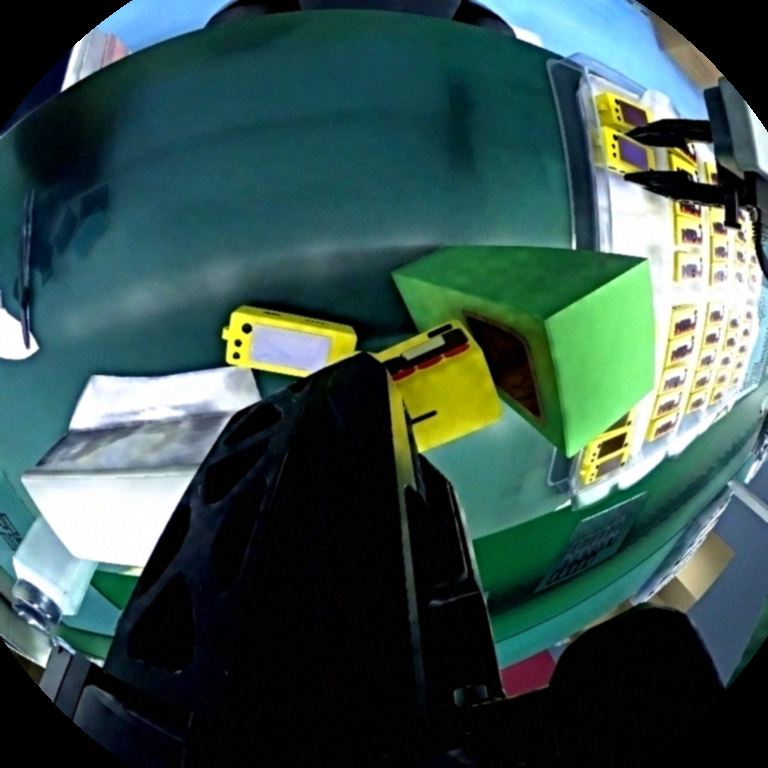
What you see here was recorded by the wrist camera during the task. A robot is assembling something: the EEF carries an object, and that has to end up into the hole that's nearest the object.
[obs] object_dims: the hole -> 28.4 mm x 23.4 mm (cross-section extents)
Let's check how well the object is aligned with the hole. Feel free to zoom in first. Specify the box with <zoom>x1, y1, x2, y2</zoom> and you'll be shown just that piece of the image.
<zoom>340, 240, 570, 470</zoom>
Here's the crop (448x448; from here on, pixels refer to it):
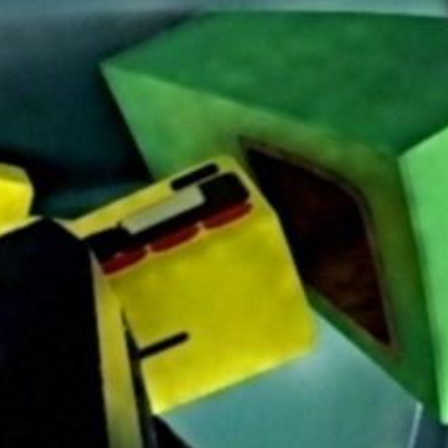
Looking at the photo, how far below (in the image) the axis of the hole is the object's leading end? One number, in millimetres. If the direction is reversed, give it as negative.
-3
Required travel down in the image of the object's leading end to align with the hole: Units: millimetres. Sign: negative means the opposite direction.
3
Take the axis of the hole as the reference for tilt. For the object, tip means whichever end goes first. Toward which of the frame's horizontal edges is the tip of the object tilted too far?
Toward the bottom edge
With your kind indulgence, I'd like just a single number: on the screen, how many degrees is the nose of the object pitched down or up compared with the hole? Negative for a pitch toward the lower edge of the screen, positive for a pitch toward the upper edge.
-6°
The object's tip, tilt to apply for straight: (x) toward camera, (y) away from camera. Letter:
y
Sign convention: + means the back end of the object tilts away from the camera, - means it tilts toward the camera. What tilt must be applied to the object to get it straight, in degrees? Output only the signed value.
-11
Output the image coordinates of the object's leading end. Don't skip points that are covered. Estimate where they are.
[275, 240]
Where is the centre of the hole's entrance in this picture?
[316, 239]
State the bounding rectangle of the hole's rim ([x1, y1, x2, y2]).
[243, 141, 392, 353]
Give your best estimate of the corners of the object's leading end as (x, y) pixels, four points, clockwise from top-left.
[228, 148], [277, 209], [324, 348], [272, 261]
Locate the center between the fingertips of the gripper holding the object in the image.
[60, 318]
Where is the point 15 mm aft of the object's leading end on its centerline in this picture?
[172, 284]
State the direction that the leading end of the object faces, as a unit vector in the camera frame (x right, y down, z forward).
[0.90, -0.39, -0.20]
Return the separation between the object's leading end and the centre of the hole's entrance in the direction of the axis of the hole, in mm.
5
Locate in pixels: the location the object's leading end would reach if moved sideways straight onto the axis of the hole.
[284, 257]
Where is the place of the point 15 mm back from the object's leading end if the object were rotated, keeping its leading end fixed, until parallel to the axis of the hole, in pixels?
[177, 294]
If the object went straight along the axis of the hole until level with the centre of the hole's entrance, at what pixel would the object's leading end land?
[306, 222]
